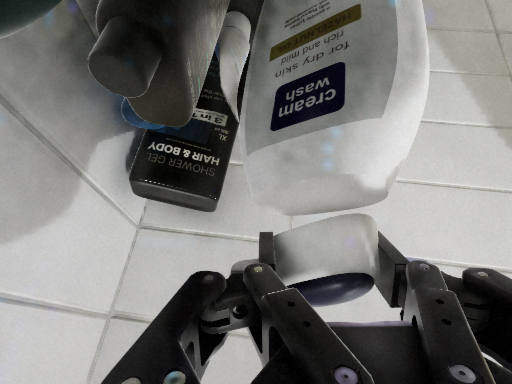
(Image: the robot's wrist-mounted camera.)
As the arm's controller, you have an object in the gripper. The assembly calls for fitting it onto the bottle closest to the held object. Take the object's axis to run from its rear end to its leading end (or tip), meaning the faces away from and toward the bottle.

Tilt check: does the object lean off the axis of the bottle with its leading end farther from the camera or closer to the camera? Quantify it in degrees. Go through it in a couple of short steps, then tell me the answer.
If it were straight, the object would be seen about 70° from end-on
It's seen about 64° from end-on
Its rear end leans 70 - 64 = 6° closer to the camera, so its leading end points farther from the camera
Answer: Farther, 6 deg
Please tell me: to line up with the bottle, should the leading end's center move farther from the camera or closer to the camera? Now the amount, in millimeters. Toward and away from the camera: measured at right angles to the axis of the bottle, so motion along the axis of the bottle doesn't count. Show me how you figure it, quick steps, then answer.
Leading end at (318, 236), bottle at (315, 198)
Gap along the axis ≈ 6.7 mm
Pushed straight on, it lands at (318, 224)
Its miss has a component of 26.3 px farther from the camera
Scale that way ≈ 0.83 px/mm
Offset = 26.3 / 0.83 = 31.7 mm
Answer: Closer, 31.7 mm
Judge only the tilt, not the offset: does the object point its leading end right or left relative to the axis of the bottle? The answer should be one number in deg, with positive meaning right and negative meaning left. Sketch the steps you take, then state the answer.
Leading end at (318, 236)
30 mm back along its center line: (326, 294)
If it were straight, that would be at (315, 295)
The difference has a component of 10.4 px right
At about 2.15 px/mm, that's 10.4 / 2.15 = 4.8 mm
Its rear end leans asin(4.8 / 30) = 9° that way, so its leading end points left
Answer: -9
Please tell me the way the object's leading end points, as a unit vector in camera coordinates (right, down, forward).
[-0.01, -0.82, 0.57]
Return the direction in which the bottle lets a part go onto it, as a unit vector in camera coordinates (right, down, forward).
[0.14, -0.88, 0.45]
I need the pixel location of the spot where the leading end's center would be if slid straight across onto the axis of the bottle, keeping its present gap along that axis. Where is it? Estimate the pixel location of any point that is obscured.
(314, 211)
